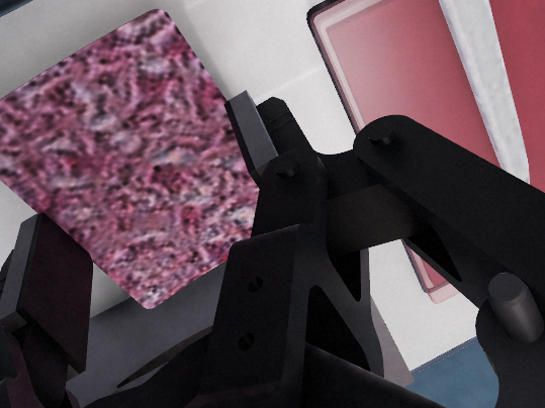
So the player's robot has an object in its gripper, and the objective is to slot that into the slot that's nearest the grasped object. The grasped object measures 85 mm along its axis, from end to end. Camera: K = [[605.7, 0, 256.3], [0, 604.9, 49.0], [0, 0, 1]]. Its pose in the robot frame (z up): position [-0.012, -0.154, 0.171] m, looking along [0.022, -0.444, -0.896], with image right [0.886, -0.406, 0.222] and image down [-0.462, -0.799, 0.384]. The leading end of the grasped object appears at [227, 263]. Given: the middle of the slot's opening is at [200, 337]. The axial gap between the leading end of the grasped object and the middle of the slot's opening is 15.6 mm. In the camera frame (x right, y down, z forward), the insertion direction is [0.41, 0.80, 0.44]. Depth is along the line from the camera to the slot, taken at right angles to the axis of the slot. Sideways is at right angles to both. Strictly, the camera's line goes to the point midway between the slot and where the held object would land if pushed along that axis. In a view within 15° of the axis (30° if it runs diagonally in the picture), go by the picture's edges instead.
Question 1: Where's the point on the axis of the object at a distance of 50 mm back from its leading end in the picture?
[138, 162]
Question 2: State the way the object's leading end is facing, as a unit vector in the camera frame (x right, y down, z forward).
[0.43, 0.71, 0.56]
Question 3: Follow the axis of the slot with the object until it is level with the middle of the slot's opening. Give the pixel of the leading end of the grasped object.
[248, 295]
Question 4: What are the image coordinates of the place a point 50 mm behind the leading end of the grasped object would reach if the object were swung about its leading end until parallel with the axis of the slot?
[146, 141]
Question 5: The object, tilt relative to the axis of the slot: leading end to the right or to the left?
Right
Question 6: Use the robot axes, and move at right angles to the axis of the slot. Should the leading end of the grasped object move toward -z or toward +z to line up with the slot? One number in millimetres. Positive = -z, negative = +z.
-6.0
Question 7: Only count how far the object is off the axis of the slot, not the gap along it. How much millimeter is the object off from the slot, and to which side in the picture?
18.9 mm to the right
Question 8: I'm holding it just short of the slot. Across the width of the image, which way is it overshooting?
To the right.
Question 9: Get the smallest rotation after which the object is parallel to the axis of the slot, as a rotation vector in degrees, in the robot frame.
[-7, 0, -3]
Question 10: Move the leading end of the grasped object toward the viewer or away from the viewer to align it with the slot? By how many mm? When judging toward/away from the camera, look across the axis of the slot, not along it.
Toward, 0.5 mm
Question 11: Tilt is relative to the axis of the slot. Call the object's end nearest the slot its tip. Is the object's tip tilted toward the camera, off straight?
No.
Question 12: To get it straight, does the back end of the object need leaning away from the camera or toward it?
Away from the camera
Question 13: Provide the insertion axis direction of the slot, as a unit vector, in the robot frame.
[0.00, -1.00, 0.00]
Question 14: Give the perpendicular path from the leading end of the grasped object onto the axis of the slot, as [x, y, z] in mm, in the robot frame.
[-17.9, 0.0, 6.0]
